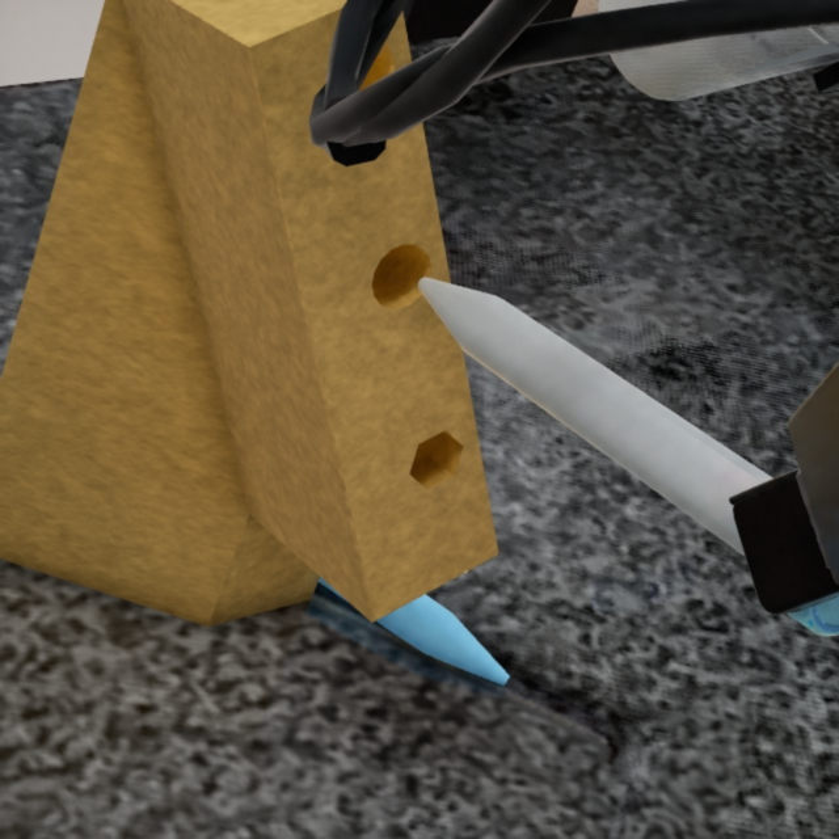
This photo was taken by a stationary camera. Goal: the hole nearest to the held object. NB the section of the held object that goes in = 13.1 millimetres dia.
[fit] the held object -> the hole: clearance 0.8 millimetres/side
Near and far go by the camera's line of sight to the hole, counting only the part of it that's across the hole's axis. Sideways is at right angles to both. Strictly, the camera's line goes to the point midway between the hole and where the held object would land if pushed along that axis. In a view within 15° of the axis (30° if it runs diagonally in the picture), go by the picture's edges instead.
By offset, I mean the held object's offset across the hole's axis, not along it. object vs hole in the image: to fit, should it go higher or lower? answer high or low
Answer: low

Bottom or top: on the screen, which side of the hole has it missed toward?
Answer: top

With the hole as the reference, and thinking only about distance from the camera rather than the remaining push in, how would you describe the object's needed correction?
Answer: Further from the camera

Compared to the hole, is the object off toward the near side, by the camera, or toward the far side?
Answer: Toward the near side, 1.7 mm.

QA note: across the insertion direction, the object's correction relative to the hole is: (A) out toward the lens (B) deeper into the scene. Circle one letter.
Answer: B
